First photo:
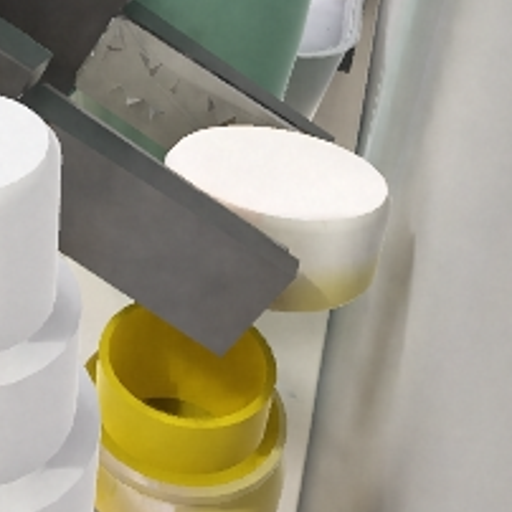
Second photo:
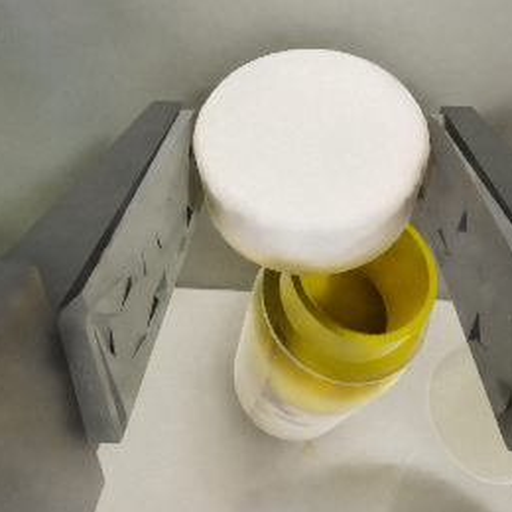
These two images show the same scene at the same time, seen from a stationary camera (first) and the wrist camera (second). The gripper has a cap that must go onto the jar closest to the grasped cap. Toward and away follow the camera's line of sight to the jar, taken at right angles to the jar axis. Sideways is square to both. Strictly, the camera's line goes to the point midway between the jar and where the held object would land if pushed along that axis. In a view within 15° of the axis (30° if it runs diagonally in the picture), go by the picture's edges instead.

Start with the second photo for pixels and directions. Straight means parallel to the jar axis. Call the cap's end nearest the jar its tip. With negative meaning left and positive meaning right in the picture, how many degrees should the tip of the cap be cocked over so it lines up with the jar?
-9°
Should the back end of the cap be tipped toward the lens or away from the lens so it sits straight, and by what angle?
Away from the lens, 4°
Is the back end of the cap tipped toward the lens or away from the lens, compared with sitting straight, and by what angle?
Toward the lens, 4°
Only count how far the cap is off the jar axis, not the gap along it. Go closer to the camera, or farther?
Closer.
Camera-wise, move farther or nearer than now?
Nearer
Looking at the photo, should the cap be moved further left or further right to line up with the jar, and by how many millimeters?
Further right, 14 mm
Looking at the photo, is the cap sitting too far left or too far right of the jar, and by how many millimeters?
Too far left, 14 mm
